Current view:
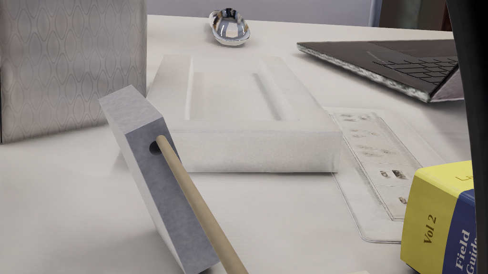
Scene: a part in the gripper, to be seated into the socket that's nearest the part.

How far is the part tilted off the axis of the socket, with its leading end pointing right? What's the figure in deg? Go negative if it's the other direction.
1
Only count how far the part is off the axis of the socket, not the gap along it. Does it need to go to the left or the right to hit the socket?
left
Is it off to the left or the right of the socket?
right
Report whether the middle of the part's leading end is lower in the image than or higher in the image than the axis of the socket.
Higher
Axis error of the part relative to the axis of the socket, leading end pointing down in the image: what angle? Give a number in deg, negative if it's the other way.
-10
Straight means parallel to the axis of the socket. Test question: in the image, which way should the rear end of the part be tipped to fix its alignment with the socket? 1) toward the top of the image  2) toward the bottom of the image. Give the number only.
1
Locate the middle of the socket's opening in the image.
[157, 147]
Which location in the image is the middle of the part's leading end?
[160, 139]
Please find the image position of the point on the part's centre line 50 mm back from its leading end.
[206, 218]
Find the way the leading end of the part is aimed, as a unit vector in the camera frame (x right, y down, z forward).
[-0.38, -0.48, 0.79]
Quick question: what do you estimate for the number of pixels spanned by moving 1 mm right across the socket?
2.6
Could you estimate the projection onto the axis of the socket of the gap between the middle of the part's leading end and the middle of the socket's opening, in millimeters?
3.0 mm
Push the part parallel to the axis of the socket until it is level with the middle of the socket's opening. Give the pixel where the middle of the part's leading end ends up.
[158, 136]
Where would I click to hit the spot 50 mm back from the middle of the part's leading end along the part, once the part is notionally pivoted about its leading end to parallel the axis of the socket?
[209, 194]
